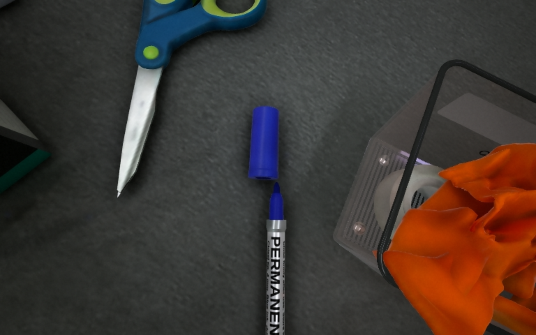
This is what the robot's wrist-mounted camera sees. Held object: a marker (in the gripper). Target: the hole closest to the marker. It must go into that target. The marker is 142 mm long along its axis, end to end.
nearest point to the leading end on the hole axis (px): (263, 182)
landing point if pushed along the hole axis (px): (276, 178)
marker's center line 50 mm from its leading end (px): (275, 266)

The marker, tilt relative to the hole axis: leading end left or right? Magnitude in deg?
left, 1°

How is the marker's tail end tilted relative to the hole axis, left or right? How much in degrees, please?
right, 1°
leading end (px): (276, 182)
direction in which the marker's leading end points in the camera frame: [0.02, -0.98, 0.19]

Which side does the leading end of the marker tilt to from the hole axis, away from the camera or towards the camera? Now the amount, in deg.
away, 1°
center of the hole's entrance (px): (263, 178)
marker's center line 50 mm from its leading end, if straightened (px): (273, 266)

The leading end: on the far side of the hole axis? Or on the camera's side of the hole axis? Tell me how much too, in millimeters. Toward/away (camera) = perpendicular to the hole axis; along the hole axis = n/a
Can't tell exactly from this view: probably between 18.0 mm to the camera's side and 4.0 mm to the far side. I'd look again from closer, or from another side.
